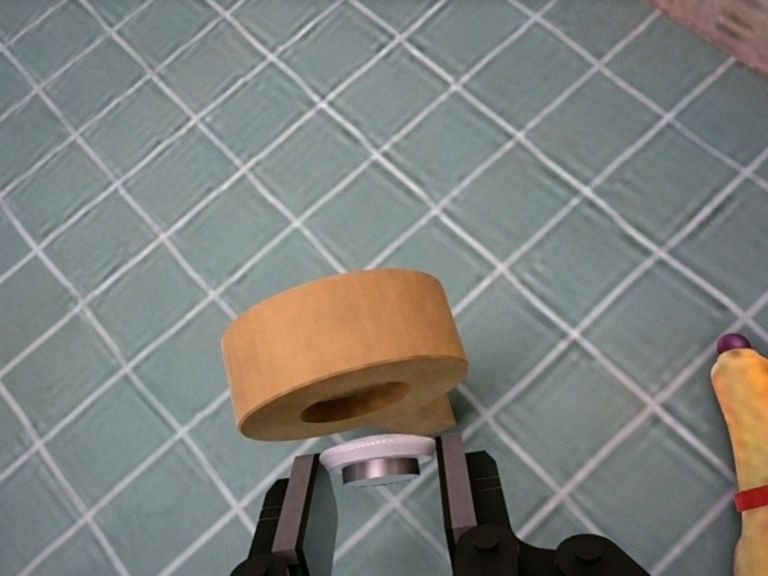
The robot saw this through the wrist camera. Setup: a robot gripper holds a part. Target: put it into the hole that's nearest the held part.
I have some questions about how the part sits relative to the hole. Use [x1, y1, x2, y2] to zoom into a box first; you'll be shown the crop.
[270, 310, 500, 540]
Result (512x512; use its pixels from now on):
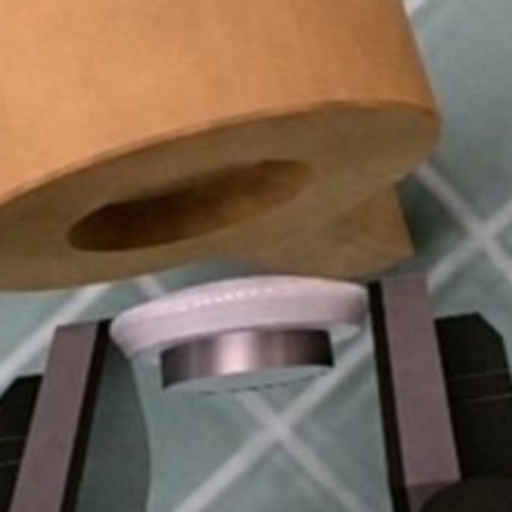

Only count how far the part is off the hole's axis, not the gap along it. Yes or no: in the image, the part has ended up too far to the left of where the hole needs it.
No

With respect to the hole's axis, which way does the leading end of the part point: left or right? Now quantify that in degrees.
Right, 9°

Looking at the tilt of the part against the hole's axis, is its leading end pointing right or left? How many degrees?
Right, 9°

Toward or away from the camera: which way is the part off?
Toward the camera

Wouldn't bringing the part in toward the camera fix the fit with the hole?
No
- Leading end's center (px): (238, 284)
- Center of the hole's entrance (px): (192, 207)
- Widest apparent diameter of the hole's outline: 261 px
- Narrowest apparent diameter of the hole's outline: 62 px
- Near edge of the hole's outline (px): (183, 175)
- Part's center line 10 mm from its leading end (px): (248, 374)
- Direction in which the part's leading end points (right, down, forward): [-0.12, -0.92, 0.36]
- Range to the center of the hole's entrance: 19.9 cm
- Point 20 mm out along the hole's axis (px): (235, 369)
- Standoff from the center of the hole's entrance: 1.25 cm
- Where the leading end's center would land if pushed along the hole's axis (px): (209, 179)
